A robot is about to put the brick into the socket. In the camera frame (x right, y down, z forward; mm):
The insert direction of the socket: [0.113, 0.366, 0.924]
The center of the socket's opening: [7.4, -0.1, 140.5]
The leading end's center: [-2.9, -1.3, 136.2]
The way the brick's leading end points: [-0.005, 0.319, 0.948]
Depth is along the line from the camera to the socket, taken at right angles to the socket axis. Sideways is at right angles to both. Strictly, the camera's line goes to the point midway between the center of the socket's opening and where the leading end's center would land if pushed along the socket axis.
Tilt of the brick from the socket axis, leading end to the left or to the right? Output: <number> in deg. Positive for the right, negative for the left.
-6
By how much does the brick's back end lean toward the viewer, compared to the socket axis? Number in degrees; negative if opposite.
4
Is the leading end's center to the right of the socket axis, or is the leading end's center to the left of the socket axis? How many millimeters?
9.6 mm left
